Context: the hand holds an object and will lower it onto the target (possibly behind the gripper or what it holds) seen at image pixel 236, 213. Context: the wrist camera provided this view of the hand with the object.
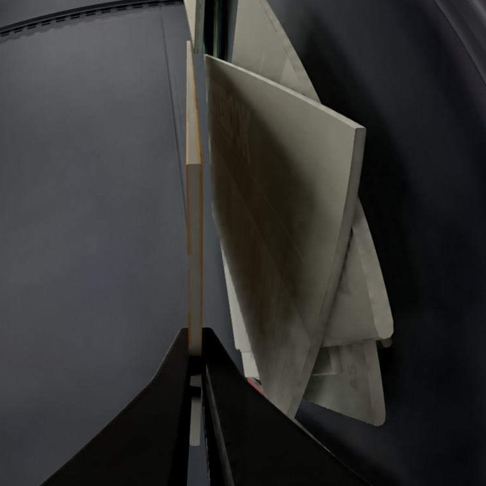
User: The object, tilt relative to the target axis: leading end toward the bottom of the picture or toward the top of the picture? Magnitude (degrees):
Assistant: down, 5°
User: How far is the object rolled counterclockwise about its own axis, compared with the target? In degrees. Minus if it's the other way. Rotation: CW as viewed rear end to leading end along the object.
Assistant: -4
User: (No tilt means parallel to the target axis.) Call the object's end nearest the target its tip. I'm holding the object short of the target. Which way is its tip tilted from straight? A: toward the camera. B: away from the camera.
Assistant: A
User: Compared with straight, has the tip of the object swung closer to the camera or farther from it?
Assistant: closer
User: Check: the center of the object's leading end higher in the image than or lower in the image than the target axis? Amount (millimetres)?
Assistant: higher, 9.8 mm
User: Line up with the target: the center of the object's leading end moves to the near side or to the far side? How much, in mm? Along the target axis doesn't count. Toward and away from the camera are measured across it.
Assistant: Unclear from this view: somewhere between 2.0 mm to the near side and 11.0 mm to the far side. A closer look or another angle would help.
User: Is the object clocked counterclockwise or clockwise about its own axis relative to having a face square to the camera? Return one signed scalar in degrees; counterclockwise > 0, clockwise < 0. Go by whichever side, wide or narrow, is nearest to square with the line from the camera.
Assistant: -32
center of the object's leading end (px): [195, 199]
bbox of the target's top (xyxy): [203, 73, 342, 442]
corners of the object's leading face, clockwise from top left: [190, 40], [202, 163], [199, 445], [194, 205]
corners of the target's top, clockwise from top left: [203, 73], [342, 199], [275, 442], [212, 217]
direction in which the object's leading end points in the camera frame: [1.00, -0.02, -0.02]
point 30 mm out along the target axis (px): [180, 220]
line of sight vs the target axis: 80°
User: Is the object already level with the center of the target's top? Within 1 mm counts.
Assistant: no
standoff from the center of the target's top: 21.1 mm
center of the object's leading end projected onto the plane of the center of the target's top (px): [236, 195]
